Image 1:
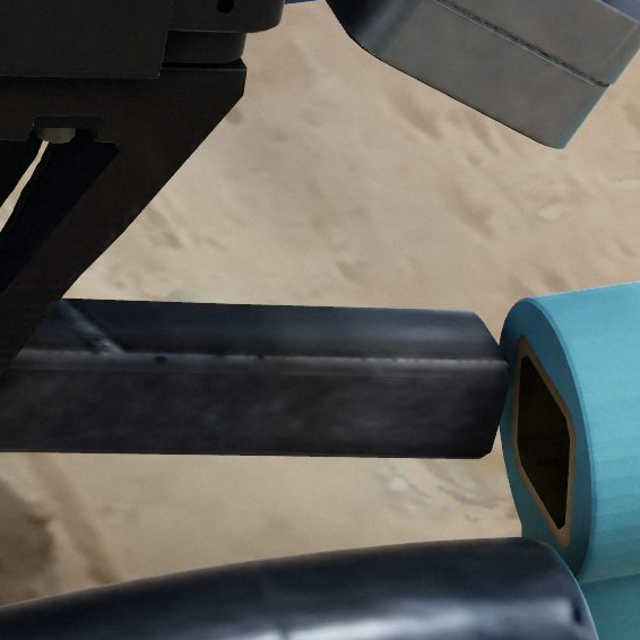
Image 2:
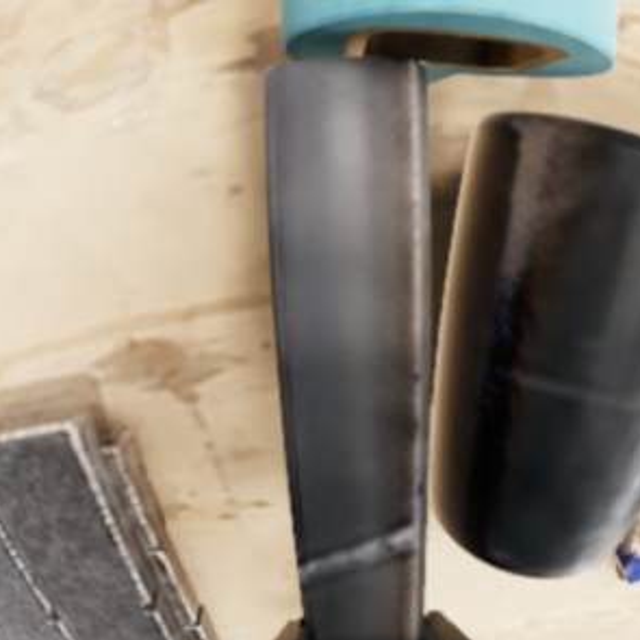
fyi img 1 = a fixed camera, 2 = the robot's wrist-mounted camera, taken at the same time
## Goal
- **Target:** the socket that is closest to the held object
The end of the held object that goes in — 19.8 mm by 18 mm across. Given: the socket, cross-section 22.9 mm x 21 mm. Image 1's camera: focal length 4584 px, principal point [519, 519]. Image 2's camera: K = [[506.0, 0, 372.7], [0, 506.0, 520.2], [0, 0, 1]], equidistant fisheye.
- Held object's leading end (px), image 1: [483, 384]
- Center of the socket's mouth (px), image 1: [542, 442]
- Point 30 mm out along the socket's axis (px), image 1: [356, 471]
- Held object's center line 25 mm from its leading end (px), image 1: [334, 382]
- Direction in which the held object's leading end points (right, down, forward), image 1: [0.91, 0.00, 0.40]
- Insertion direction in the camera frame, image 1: [0.94, -0.16, 0.29]
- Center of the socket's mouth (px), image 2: [448, 51]
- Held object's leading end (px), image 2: [344, 76]
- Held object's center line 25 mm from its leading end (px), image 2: [350, 249]
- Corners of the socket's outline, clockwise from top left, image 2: [370, 30], [557, 51], [504, 70], [359, 59]
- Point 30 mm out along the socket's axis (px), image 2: [442, 244]
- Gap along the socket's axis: 4.9 mm
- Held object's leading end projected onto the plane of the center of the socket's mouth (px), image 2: [344, 44]
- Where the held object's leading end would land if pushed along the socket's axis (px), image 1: [513, 380]
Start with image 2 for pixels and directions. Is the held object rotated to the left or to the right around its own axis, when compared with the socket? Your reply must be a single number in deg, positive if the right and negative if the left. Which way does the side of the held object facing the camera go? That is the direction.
-1
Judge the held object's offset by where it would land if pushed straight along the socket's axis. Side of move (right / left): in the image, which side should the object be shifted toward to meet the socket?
Right
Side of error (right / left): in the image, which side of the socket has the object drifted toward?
Left
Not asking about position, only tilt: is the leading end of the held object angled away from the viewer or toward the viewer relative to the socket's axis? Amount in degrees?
Away, 11 degrees
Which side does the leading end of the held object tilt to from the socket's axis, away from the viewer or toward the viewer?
Away
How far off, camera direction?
4.0 mm too close to the camera.
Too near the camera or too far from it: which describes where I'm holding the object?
Too near the camera.
